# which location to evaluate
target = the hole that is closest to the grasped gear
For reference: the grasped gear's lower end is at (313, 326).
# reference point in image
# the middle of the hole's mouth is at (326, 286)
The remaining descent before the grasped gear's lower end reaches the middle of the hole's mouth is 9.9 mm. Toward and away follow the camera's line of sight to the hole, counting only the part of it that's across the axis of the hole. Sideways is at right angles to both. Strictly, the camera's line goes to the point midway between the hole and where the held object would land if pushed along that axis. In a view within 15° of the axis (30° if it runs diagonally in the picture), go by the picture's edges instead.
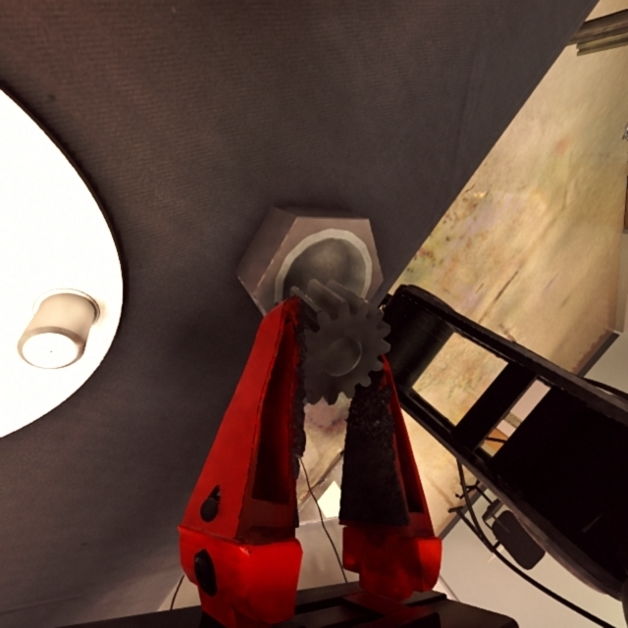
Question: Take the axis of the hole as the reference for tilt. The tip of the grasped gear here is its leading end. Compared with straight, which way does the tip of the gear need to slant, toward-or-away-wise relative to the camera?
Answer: Toward the camera
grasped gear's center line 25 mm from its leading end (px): (342, 356)
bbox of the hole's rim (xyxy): [282, 238, 365, 328]
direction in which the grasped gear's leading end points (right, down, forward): [-0.41, -0.39, 0.83]
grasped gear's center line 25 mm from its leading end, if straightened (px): (347, 360)
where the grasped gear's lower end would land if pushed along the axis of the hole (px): (302, 315)
